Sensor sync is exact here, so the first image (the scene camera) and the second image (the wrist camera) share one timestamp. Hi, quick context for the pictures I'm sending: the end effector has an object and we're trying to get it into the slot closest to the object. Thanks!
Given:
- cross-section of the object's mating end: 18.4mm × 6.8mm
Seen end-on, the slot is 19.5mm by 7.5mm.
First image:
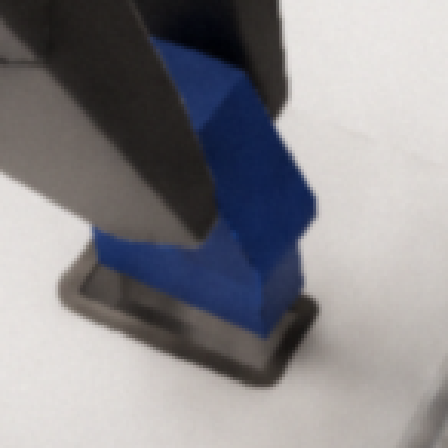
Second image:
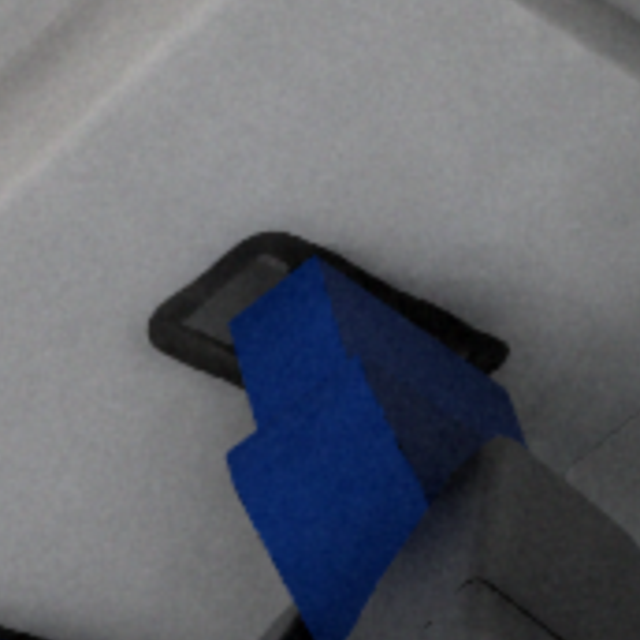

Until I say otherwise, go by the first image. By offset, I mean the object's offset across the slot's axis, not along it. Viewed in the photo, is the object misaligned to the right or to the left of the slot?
Right
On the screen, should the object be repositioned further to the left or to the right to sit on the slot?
It should be repositioned further to the left.
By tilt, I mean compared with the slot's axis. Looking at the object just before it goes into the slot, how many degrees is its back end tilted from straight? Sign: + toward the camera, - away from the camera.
-3°
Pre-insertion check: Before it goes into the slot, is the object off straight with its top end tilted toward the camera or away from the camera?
Its top end is tilted 3° away from the camera.
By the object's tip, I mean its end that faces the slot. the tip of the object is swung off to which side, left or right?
right
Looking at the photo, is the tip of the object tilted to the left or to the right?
To the right.
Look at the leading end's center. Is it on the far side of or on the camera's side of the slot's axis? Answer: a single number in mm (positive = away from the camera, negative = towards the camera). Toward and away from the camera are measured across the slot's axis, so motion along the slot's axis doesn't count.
1.4
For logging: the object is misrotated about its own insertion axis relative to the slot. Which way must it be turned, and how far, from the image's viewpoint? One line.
counterclockwise 5 degrees
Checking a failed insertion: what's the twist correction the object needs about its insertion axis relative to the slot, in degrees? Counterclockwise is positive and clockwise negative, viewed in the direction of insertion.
5°
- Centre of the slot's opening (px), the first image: (187, 302)
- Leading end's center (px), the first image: (200, 274)
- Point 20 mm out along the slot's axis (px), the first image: (177, 174)
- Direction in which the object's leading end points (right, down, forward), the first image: [0.06, 0.67, 0.74]
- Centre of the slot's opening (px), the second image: (333, 344)
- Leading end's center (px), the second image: (372, 357)
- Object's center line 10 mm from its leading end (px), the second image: (411, 483)
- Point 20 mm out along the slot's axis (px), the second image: (428, 614)
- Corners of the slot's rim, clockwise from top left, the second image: (174, 328), (263, 250), (481, 358), (396, 428)
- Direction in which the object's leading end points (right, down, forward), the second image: [-0.27, -0.71, 0.66]
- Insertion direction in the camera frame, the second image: [-0.31, -0.74, 0.59]
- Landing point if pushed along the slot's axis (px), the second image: (361, 327)
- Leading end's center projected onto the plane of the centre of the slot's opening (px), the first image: (201, 288)
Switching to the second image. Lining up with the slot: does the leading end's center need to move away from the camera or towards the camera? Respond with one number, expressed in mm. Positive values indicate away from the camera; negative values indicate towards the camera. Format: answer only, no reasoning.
0.6
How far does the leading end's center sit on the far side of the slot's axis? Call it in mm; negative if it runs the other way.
-0.6
